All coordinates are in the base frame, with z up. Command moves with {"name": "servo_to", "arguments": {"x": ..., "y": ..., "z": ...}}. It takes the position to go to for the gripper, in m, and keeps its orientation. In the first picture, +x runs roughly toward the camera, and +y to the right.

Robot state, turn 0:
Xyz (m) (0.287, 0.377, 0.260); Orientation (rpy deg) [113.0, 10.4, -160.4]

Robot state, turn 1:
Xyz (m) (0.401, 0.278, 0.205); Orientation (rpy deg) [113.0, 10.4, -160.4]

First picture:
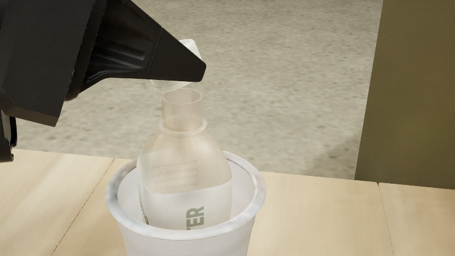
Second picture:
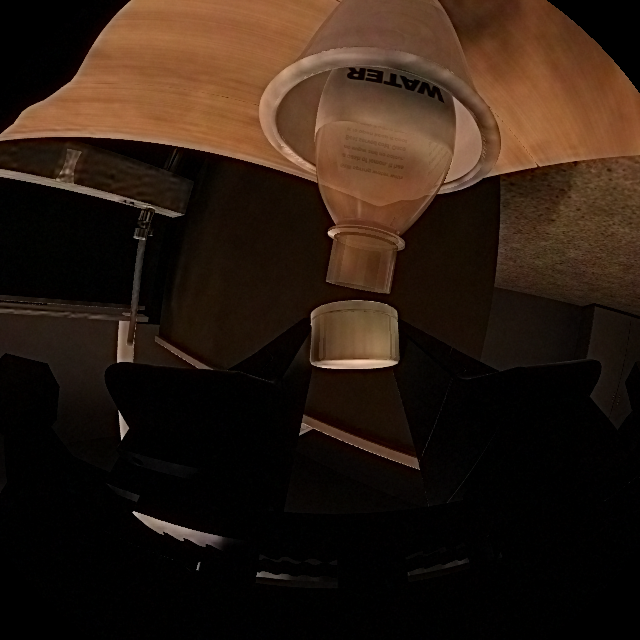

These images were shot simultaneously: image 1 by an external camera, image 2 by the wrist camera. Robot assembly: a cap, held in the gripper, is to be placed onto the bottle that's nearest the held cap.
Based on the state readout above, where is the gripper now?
(0.401, 0.278, 0.205)
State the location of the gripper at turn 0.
(0.287, 0.377, 0.260)
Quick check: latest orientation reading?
[113.0, 10.4, -160.4]
